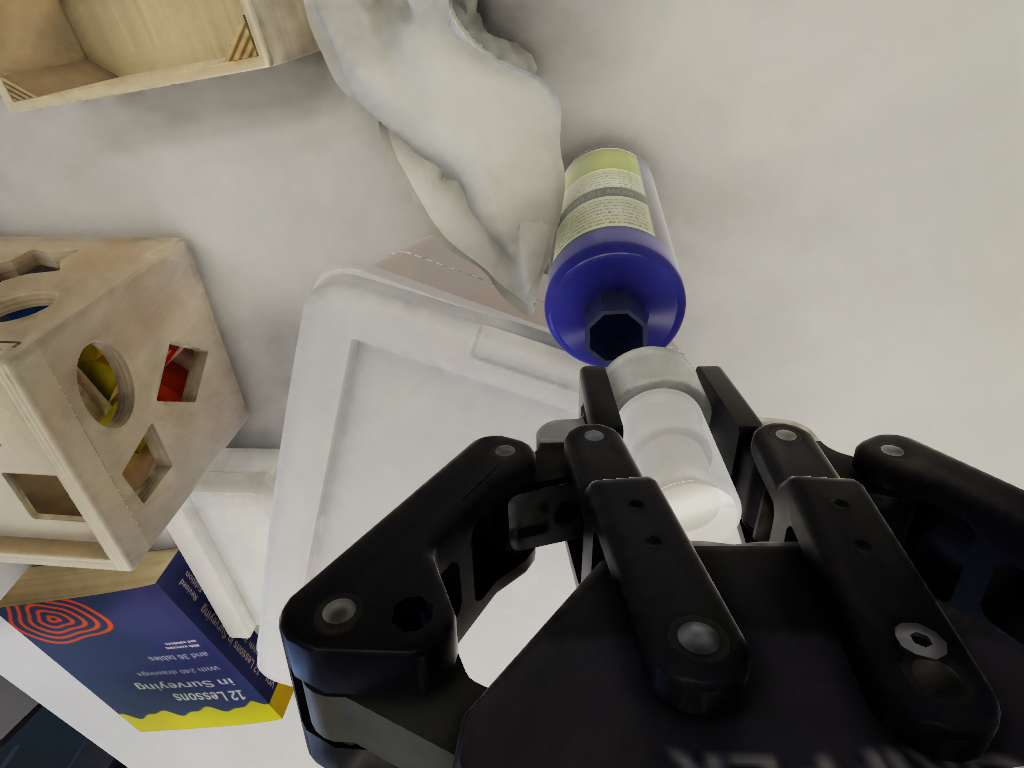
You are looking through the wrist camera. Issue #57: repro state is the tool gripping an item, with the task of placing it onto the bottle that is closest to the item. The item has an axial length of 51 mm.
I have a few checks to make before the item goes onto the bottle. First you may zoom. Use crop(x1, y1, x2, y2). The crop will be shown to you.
crop(450, 180, 830, 560)
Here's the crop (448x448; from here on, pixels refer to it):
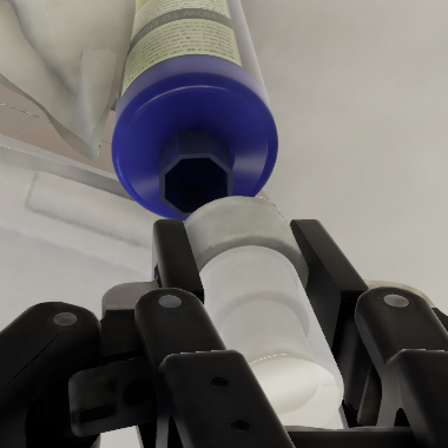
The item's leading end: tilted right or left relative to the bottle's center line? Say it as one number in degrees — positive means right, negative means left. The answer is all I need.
-5
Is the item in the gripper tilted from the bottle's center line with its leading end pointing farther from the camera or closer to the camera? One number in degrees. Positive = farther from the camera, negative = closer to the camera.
3
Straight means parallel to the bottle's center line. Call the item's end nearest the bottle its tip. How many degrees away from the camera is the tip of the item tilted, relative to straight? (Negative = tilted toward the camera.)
3°
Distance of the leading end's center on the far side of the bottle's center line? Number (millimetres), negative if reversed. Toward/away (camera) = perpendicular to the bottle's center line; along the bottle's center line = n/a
-4.1
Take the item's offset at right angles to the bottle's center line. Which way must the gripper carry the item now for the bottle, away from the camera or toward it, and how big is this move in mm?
Away from the camera, 4.1 mm.
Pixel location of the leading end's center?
[232, 248]
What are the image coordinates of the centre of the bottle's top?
[195, 186]
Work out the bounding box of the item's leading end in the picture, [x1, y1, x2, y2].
[173, 195, 292, 296]
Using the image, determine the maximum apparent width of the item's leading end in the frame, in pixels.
120 px
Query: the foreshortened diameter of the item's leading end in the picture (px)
98 px
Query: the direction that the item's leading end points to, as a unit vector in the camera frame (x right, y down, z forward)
[0.02, -0.51, 0.86]
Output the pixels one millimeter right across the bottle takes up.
3.6
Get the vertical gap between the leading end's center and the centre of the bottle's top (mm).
37.5 mm
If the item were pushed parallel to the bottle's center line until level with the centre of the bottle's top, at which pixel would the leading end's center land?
[221, 170]
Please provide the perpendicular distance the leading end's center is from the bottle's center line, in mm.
8.6 mm
